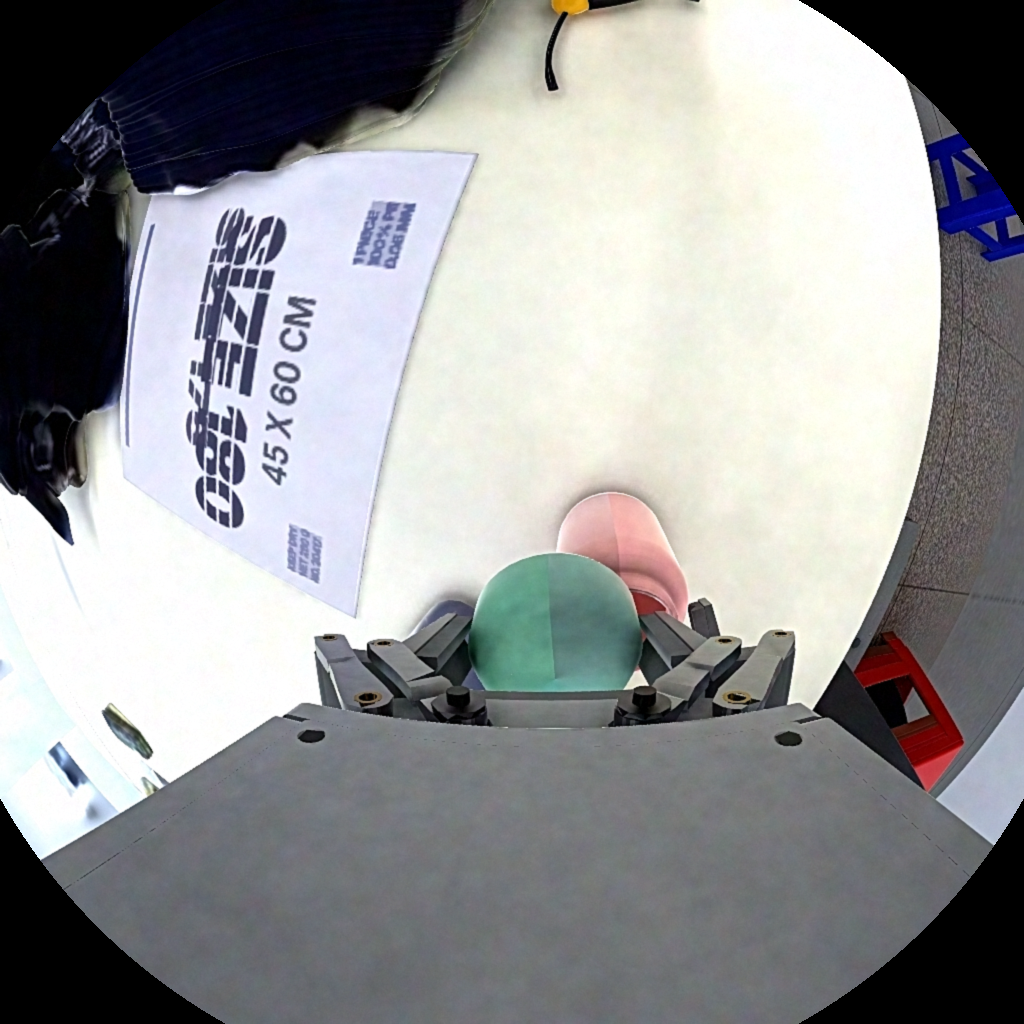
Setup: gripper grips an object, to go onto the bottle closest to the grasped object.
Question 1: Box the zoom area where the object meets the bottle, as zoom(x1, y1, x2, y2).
zoom(420, 370, 790, 740)
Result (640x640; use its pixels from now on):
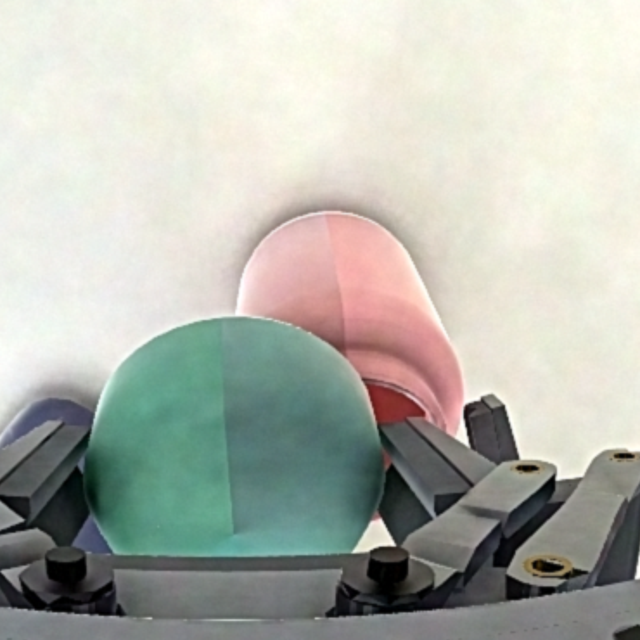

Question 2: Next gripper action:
Swing the object's tail end 4° left, pivoting on its leading end. Move the object 32.0 mm right and 14.1 mm to the far side. Then slide it straight on.
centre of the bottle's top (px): (349, 456)
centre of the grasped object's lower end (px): (234, 432)
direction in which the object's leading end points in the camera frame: [0.09, -0.32, 0.94]
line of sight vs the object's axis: 34°
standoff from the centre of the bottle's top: 7.7 mm
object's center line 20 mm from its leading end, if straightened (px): (227, 478)
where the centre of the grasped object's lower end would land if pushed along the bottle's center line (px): (236, 417)
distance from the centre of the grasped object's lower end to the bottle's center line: 35.0 mm
